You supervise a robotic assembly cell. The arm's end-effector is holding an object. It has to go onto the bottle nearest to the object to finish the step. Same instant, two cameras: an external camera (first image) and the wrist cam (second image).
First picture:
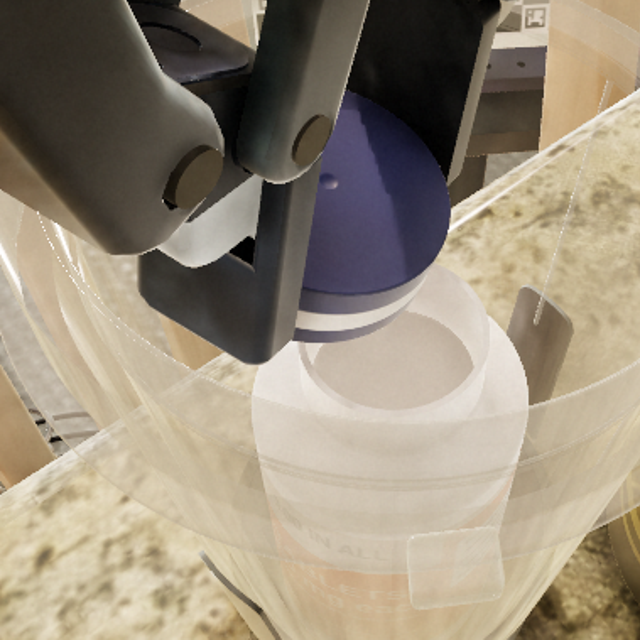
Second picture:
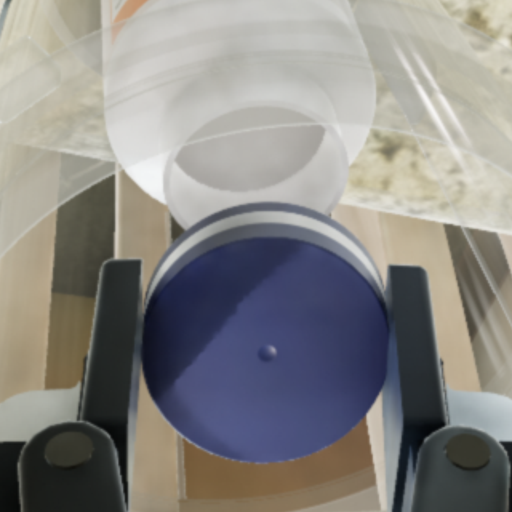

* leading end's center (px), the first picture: [305, 231]
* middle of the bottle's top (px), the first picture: [395, 331]
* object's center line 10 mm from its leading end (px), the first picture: [322, 194]
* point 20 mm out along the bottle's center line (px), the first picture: [397, 257]
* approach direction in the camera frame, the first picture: [-0.13, 0.63, 0.77]
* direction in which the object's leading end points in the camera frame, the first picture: [-0.44, 0.55, 0.72]
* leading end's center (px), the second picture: [266, 313]
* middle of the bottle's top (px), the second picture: [257, 178]
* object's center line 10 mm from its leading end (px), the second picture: [267, 342]
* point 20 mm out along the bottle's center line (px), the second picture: [272, 255]
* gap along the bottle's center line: 14.9 mm
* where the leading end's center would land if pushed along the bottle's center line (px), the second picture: [255, 254]
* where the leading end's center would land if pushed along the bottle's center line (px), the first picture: [309, 286]
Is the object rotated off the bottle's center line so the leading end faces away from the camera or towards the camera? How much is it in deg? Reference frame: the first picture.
5° away
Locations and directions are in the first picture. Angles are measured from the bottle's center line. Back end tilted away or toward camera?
toward
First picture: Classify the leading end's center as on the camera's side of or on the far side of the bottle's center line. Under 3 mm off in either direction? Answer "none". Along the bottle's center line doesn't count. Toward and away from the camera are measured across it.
far side
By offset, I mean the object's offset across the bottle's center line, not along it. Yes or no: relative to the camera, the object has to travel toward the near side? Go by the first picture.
Yes
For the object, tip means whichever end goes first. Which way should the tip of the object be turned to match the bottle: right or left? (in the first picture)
Right
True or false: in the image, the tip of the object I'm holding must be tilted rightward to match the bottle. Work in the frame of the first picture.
True
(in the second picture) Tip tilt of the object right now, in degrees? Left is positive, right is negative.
-4°
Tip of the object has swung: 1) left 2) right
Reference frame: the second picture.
2
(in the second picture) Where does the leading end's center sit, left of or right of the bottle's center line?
left
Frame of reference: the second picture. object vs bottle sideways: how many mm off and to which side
2.8 mm, left
